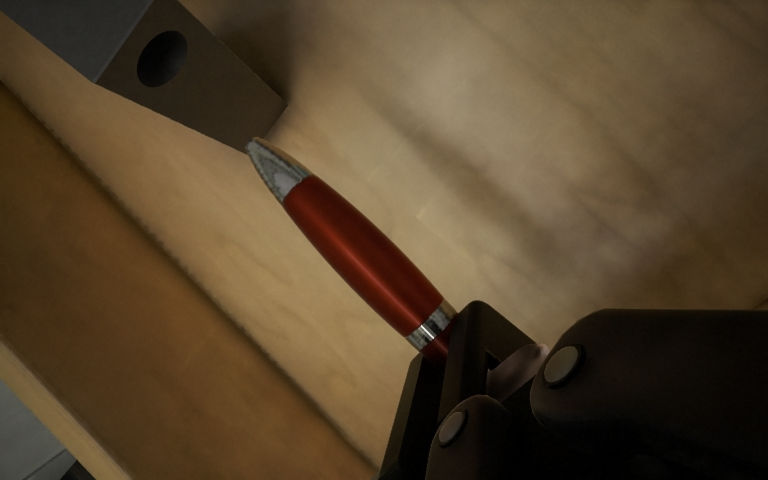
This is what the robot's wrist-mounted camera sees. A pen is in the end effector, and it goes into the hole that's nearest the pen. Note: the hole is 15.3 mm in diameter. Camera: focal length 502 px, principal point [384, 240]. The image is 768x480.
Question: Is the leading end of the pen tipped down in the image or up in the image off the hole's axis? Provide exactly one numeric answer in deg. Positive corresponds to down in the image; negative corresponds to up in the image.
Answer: -8
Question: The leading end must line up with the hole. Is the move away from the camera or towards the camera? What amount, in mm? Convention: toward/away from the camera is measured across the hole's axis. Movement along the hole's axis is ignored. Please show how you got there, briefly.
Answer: Leading end at [251, 142], hole at [163, 59]
Gap along the axis ≈ 32.9 mm
Pushed straight in, it lands at [137, 54]
Its miss has a component of 23.3 px towards the camera
Scale that way ≈ 2.9 px/mm
Offset = 23.3 / 2.9 = 8.0 mm
Answer: 8.0 mm away
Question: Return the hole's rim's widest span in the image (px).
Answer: 64
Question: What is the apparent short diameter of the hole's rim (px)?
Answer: 41
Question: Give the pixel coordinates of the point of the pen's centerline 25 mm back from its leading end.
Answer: [330, 224]
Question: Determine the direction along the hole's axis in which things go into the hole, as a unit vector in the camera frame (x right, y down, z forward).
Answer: [-0.79, -0.61, 0.08]
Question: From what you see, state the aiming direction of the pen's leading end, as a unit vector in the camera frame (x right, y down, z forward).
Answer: [-0.70, -0.71, 0.08]
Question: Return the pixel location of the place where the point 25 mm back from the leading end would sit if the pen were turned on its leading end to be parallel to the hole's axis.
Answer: [341, 211]
